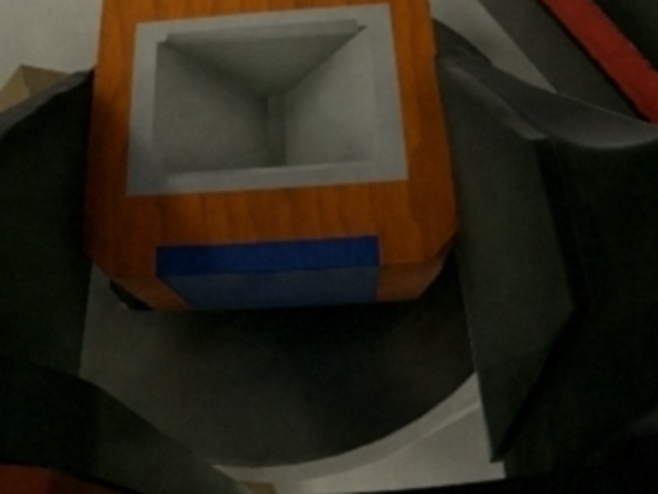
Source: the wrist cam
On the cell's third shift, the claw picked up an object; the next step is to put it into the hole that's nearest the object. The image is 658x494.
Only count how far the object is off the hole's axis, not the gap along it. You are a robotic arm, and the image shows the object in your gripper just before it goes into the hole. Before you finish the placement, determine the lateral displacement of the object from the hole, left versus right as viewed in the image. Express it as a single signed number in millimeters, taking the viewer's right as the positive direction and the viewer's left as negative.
+5.5 mm

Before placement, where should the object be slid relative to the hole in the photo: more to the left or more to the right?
It should be slid more to the left.

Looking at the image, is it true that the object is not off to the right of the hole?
No

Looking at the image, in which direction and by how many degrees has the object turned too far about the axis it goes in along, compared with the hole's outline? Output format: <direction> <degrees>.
counterclockwise 5

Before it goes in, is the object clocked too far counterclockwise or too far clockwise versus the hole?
counterclockwise

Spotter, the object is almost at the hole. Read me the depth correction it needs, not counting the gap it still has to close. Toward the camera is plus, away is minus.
-3.6 mm

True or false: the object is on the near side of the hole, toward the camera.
True

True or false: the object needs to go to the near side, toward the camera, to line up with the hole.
False

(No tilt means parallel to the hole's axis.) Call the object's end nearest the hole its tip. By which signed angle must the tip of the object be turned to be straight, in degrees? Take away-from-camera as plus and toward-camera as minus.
-12°
